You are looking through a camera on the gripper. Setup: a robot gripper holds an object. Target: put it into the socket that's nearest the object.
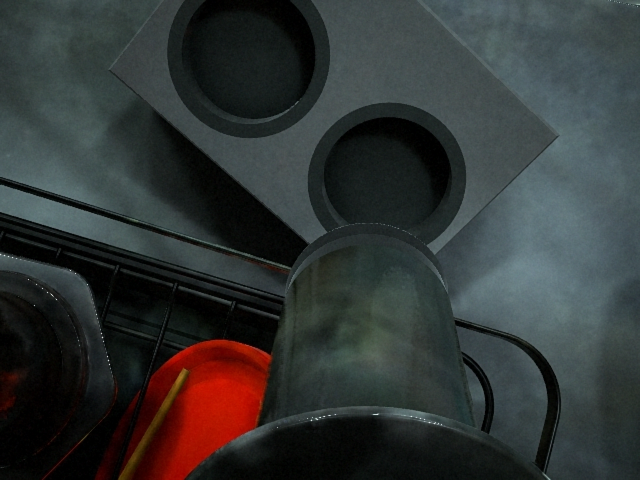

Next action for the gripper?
Swing the object's rear end 4.3° nearer to the camera, pivoting on its leading end. Move the object 7.9 mm to the right and 21.1 mm nearer to the camera. Then guide it straight in.
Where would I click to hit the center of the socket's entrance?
(386, 182)
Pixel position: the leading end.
(365, 297)
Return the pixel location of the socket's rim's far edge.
(386, 244)
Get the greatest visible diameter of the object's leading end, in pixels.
162 px
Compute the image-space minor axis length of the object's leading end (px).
144 px
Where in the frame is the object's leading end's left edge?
(284, 298)
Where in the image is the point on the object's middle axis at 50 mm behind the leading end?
(366, 380)
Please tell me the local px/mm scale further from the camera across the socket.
2.3
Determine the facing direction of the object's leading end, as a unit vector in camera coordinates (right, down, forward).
[0.06, -0.38, 0.92]
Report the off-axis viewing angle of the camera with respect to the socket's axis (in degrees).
13.7°
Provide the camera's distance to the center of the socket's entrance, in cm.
31.7 cm
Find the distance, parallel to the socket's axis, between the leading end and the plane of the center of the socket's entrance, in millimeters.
Can't tell exactly when looking along the axis: roughly 68 to 101 mm. A look from the side would help.
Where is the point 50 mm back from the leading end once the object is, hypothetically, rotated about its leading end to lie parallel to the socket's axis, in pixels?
(363, 368)
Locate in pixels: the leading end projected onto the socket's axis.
(389, 238)
